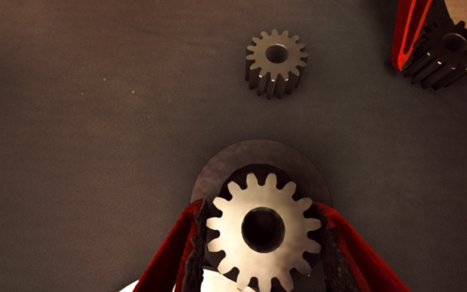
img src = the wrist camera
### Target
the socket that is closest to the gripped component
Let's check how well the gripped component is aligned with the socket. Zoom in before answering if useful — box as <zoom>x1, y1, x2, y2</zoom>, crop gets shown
<zoom>140, 52, 380, 292</zoom>
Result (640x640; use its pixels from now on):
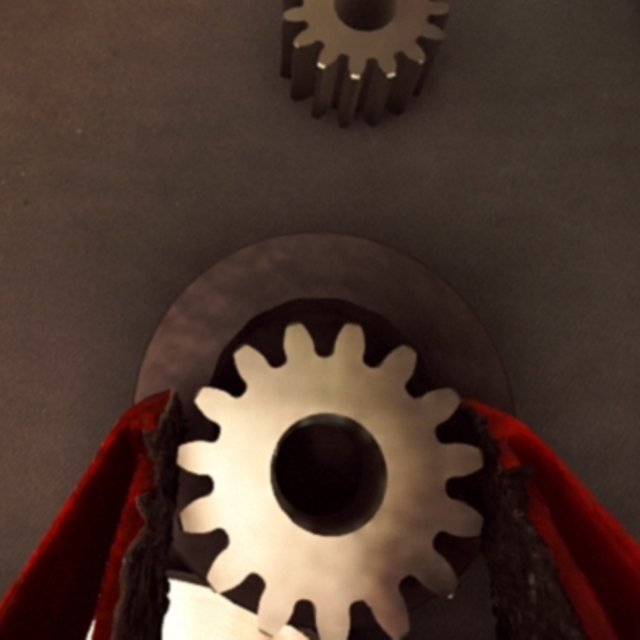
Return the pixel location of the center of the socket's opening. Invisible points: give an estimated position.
[321, 410]
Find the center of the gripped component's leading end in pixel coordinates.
[317, 468]
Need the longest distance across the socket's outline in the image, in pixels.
243 px
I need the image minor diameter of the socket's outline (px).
231 px
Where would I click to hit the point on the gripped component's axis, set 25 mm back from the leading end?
[328, 472]
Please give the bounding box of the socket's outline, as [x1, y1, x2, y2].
[205, 298, 438, 538]
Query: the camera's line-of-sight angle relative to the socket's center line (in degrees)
6 deg
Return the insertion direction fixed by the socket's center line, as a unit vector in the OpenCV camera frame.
[0.03, 0.31, 0.95]
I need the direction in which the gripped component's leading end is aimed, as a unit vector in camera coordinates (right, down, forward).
[0.05, 0.32, 0.95]
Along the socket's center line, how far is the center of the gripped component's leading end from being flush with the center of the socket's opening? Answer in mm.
Can't tell exactly from nearly end-on: about 0 to 8 mm. A look from the side would settle it.
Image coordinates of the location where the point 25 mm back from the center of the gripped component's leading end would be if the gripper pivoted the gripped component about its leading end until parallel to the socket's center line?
[331, 475]
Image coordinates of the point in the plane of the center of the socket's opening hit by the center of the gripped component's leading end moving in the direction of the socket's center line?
[315, 468]
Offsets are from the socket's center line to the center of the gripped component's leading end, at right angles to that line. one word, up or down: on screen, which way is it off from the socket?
down
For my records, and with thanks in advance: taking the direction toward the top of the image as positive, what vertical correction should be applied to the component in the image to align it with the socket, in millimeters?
+10.0 mm
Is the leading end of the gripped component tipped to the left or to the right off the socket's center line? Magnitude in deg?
right, 1 deg
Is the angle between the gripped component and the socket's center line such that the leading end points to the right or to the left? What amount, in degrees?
right, 1 deg
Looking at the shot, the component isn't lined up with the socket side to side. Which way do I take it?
Right
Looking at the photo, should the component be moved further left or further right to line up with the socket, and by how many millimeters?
Further right, 1.4 mm
